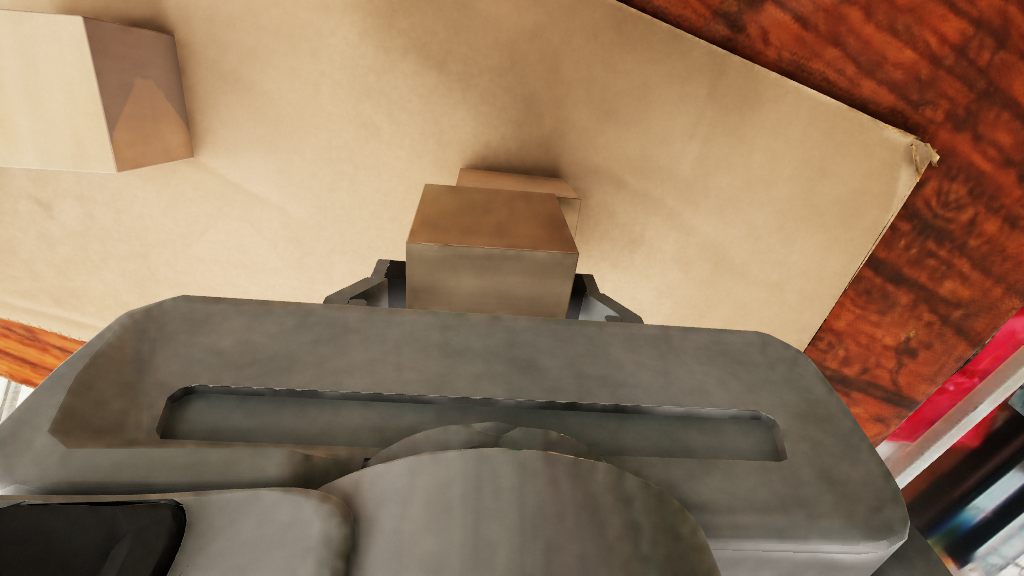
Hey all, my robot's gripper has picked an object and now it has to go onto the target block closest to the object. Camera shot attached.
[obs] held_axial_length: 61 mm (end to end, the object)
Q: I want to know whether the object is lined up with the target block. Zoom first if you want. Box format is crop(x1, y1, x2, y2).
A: crop(300, 30, 640, 370)
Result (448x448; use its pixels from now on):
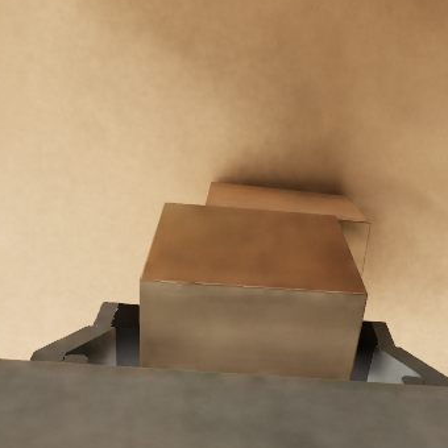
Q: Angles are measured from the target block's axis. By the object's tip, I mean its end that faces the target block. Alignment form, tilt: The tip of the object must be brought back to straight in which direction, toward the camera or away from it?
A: The tip must be brought back 9° away from the camera.
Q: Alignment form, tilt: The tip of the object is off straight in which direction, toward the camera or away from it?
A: The tip is off straight by 9° toward the camera.
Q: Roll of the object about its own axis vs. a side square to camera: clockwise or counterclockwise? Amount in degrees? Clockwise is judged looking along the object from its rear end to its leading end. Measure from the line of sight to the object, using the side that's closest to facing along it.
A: 6° clockwise
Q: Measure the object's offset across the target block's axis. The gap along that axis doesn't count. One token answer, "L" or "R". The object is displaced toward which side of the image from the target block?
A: L
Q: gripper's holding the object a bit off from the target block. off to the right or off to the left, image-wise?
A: to the left
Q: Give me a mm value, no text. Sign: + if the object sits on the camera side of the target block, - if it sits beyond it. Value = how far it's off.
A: 5
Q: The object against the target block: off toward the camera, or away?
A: toward the camera
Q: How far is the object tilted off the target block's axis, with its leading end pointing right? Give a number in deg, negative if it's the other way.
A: 1
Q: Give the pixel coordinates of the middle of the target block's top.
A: x=279, y=292
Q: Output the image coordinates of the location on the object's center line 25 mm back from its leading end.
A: x=245, y=320
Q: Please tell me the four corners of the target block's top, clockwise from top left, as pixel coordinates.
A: x=202, y=204, x=372, y=221, x=347, y=370, x=192, y=358
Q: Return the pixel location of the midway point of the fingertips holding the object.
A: x=245, y=329
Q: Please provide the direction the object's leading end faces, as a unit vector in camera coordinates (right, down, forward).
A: [-0.06, -0.51, 0.86]
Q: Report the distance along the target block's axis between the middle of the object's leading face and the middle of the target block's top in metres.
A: 0.005 m
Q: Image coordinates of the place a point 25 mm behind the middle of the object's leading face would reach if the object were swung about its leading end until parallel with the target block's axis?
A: x=245, y=309
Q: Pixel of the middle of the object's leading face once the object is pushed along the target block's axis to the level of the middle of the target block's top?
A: x=244, y=282
